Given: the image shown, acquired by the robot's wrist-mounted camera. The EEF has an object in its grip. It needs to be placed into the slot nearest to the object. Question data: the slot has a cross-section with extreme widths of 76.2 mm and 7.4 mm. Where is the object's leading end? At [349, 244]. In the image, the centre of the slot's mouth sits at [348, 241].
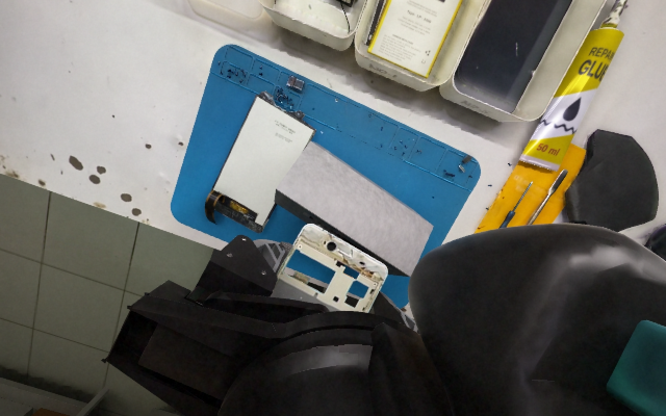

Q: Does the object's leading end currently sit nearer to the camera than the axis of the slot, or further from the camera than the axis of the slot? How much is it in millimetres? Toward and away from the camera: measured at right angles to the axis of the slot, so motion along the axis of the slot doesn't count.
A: Can't tell exactly from this view: probably between 20.0 mm nearer and 4.0 mm nearer. I'd look again from closer, or from another side.
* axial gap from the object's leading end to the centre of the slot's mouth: 4.8 mm
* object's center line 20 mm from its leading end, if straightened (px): [336, 267]
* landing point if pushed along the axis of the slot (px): [352, 239]
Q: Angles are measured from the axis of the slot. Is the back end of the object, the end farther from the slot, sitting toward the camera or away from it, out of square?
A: Away from it
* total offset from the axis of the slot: 15.4 mm
